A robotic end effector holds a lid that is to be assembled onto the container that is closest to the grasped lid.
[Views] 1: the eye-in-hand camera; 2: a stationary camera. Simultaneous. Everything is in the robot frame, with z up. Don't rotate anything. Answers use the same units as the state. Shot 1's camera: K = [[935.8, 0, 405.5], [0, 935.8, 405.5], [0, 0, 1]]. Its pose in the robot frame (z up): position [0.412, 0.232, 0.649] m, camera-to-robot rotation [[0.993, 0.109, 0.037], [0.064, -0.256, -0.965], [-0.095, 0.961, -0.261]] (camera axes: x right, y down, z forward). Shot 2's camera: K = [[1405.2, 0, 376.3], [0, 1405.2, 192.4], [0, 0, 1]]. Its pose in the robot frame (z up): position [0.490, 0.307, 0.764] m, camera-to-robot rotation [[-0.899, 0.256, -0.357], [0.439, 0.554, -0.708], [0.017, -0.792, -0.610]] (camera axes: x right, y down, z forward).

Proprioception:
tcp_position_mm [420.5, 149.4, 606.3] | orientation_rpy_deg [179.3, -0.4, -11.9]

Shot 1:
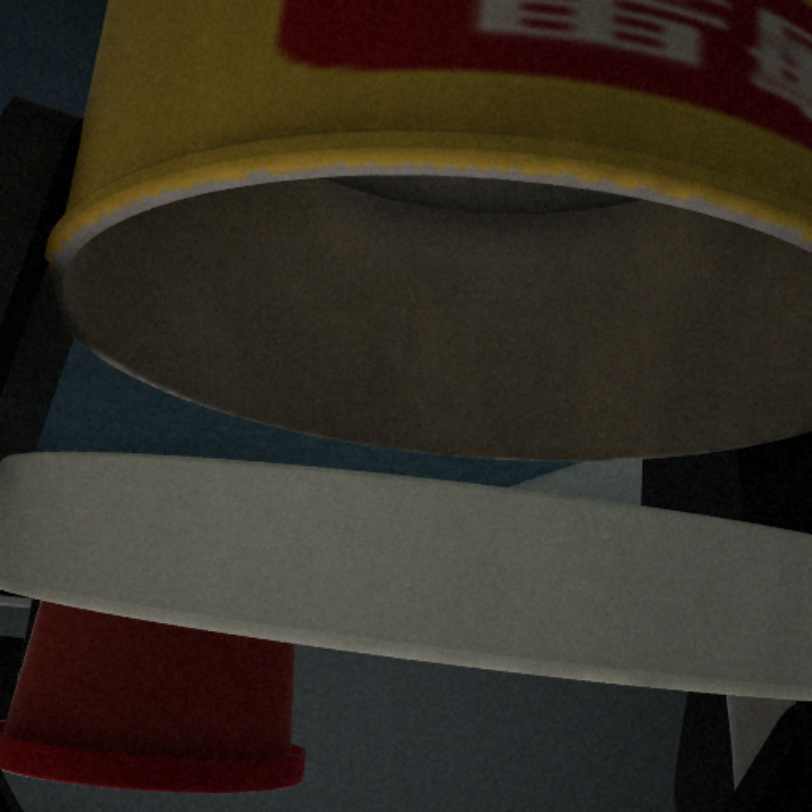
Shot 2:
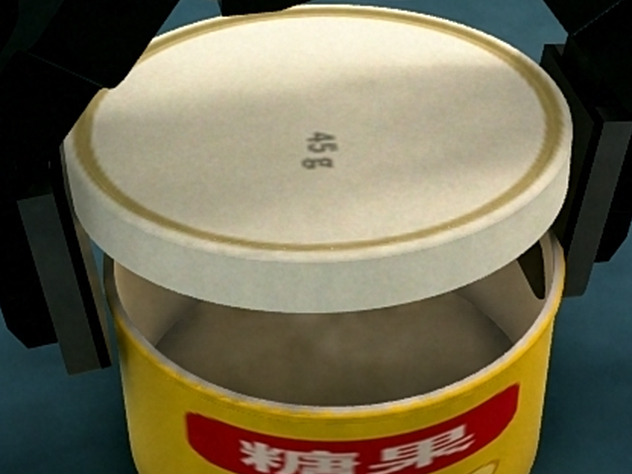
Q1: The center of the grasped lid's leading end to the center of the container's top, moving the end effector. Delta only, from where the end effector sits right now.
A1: [-0.2, 4.8, -13.1]
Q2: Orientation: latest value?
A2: [179.3, -0.4, -11.9]
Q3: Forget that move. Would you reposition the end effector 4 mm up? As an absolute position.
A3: [420.5, 149.4, 610.3]
